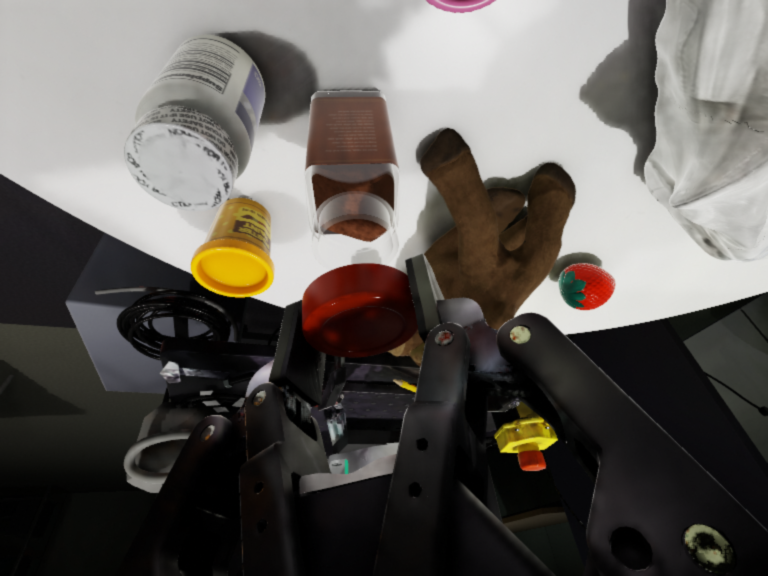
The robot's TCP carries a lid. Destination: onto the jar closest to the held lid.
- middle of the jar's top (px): [356, 248]
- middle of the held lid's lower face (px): [360, 300]
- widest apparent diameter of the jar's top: 87 px
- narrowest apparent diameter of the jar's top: 62 px
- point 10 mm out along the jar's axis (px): [356, 265]
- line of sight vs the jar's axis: 45.7 deg
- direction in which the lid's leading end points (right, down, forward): [-0.14, -0.79, 0.60]
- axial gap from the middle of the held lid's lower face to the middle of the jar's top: 29 mm
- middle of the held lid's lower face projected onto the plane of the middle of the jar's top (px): [357, 247]
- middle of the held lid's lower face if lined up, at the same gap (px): [358, 300]
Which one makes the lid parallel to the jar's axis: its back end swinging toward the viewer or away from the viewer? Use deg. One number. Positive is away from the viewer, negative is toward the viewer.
-0.8
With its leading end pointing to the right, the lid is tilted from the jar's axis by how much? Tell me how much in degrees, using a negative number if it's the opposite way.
-3.2
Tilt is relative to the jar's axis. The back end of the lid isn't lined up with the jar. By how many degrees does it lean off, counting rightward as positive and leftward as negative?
+3.2°
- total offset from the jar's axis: 0 mm
